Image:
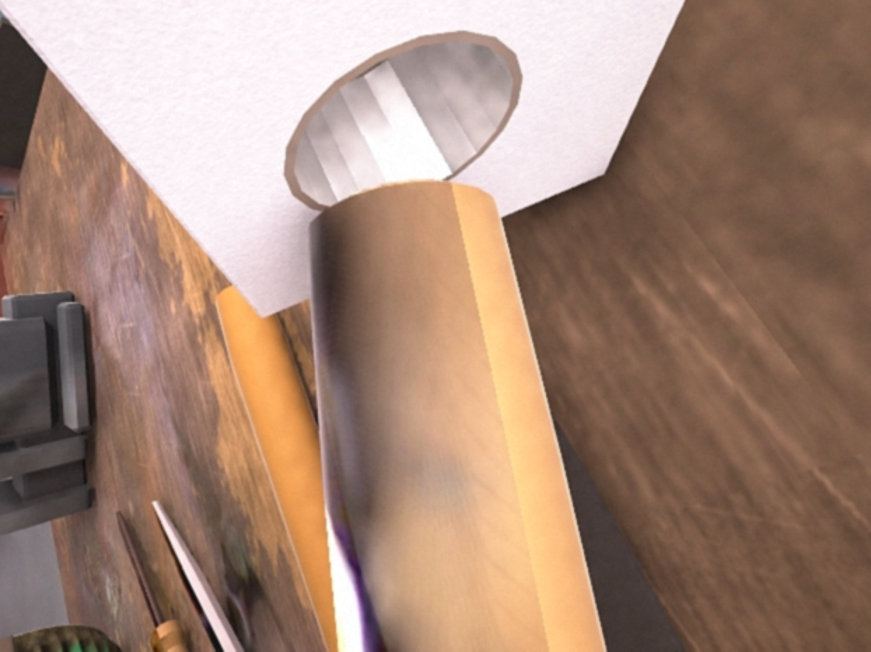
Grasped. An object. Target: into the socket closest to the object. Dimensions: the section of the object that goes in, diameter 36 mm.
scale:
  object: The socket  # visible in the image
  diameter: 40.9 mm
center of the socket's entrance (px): [405, 137]
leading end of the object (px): [399, 212]
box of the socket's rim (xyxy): [293, 41, 512, 209]
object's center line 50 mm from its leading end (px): [446, 506]
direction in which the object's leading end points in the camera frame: [-0.12, -0.92, 0.36]
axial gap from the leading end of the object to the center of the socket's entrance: 8.2 mm
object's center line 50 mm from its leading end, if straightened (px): [535, 481]
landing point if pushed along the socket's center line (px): [382, 178]
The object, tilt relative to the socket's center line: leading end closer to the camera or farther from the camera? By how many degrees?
closer, 1°
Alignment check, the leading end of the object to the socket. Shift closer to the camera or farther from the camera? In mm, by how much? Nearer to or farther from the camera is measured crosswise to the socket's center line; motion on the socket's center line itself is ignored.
closer, 8.5 mm
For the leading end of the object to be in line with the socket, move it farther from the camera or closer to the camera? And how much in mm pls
closer, 8.5 mm
